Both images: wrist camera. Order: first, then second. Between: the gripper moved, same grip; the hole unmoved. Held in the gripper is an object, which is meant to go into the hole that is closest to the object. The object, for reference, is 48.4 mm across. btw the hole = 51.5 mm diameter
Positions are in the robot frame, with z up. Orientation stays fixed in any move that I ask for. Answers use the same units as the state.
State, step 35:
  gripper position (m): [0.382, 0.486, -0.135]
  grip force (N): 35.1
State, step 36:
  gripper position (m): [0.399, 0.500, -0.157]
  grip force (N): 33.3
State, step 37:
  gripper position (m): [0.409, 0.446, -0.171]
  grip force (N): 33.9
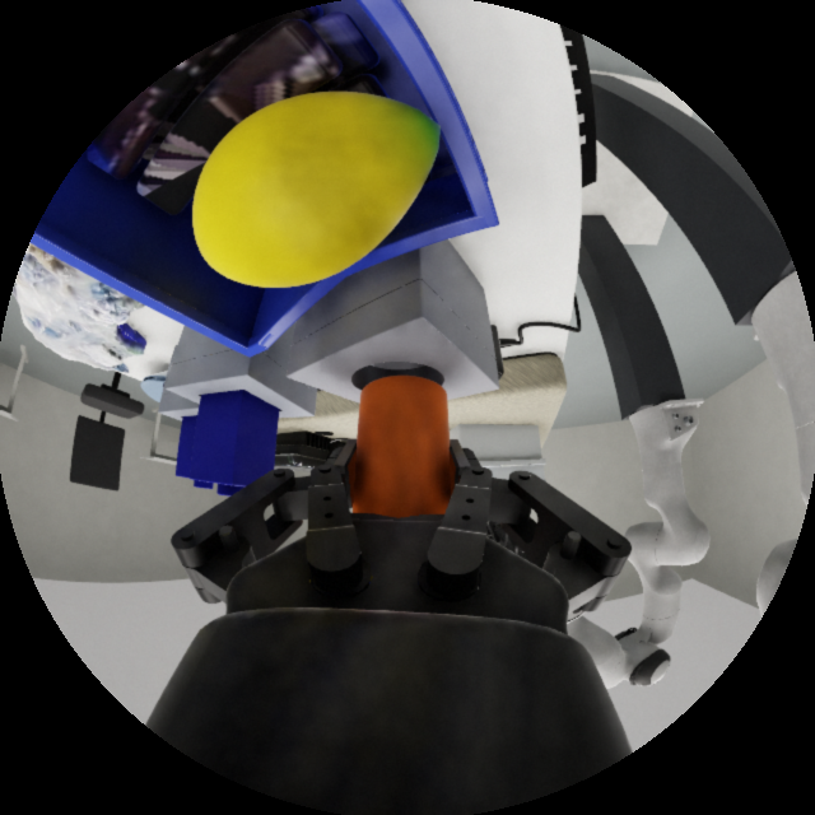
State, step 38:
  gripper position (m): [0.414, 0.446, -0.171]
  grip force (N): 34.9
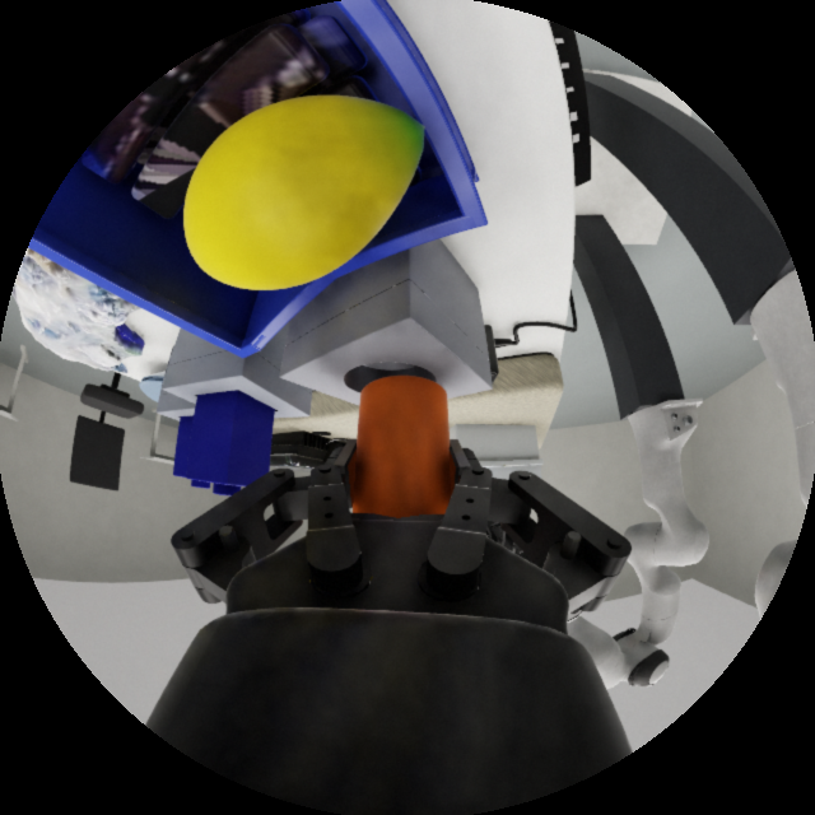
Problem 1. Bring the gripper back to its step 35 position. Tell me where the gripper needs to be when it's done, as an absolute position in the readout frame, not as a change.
[0.382, 0.486, -0.135]
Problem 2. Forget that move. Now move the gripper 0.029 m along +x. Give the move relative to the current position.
[0.029, 0.000, 0.000]
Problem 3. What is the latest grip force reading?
34.9 N
